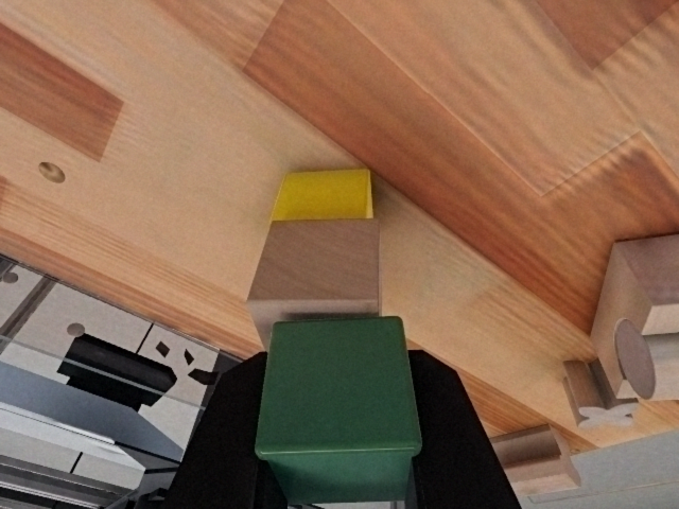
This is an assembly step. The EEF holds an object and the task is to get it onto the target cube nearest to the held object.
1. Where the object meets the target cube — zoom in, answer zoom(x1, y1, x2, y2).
zoom(170, 200, 460, 490)
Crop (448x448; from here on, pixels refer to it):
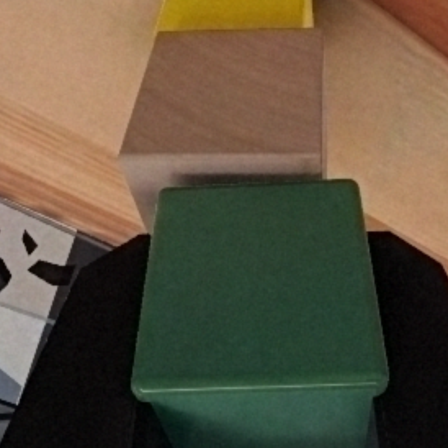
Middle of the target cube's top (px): (230, 217)
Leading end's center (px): (263, 236)
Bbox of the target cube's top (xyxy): [114, 158, 327, 267]
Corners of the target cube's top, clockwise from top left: (114, 158), (322, 159), (327, 267), (157, 263)
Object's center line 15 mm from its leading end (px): (264, 329)
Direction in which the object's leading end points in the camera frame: [-0.01, -0.68, 0.73]
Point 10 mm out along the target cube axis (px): (221, 275)
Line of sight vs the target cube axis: 56.9 degrees
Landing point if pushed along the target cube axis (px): (264, 227)
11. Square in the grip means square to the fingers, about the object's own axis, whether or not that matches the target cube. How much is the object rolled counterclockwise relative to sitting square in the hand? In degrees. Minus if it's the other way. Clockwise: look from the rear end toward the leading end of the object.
-0.1
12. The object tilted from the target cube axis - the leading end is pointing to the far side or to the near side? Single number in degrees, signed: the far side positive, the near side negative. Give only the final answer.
1.9
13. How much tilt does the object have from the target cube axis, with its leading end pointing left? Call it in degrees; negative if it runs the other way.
5.1
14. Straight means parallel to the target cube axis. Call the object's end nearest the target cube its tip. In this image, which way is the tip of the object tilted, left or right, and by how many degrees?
Left, 5.1 degrees
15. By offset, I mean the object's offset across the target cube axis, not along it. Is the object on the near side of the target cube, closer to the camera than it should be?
No
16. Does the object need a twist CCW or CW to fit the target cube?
It needs a 1.7° twist CCW.
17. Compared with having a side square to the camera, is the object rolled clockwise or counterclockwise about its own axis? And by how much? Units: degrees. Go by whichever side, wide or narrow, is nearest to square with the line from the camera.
3.1 degrees counterclockwise
